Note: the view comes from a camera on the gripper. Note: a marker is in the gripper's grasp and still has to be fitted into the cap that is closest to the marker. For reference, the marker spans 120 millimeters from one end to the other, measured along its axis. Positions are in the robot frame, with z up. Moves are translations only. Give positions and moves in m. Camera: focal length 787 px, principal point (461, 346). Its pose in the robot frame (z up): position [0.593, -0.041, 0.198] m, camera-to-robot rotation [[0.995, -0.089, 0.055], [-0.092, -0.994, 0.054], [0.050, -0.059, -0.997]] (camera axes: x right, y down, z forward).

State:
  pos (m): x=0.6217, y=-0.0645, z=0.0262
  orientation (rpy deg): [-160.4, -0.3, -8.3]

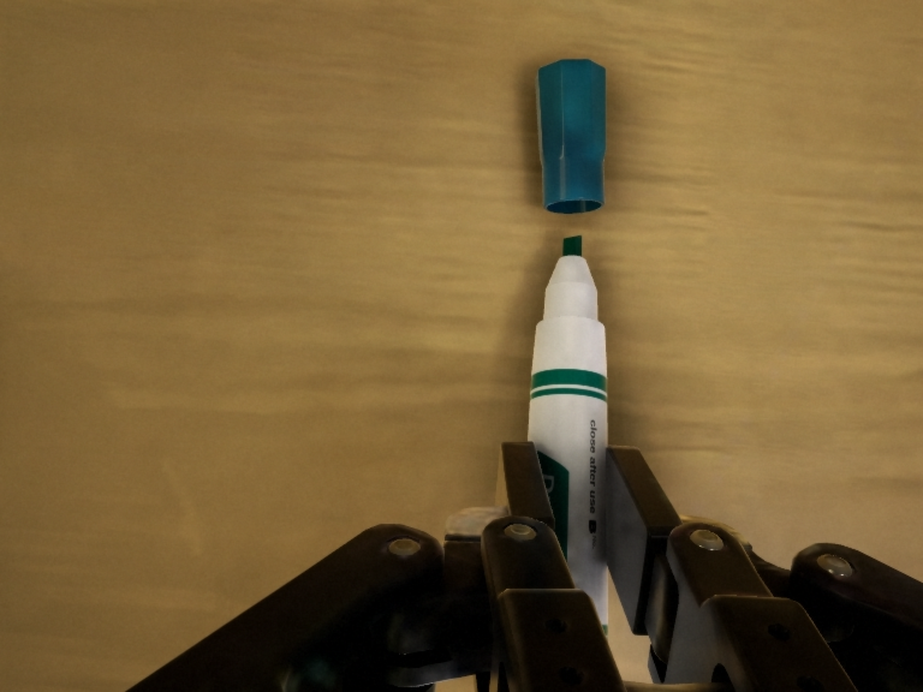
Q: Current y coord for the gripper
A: -0.0645 m
